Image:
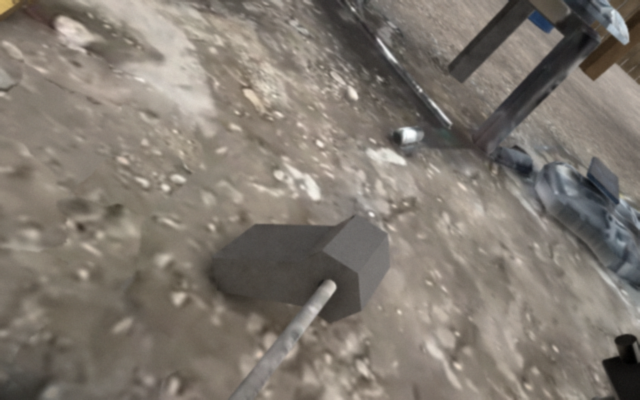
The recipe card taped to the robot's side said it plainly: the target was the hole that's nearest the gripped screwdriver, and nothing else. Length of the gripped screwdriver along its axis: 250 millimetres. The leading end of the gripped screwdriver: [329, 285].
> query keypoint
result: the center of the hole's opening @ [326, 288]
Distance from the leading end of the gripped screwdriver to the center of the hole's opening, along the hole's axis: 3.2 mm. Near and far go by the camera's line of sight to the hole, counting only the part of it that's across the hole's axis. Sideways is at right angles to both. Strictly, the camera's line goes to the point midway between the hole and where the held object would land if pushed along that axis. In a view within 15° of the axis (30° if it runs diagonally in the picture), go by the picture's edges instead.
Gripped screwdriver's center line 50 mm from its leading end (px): [291, 333]
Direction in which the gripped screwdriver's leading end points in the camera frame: [0.39, -0.33, 0.86]
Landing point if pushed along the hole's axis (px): [331, 283]
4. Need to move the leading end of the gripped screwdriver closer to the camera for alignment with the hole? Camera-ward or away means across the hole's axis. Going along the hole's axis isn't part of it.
No
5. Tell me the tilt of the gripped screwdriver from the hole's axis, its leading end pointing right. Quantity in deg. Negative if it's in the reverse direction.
0
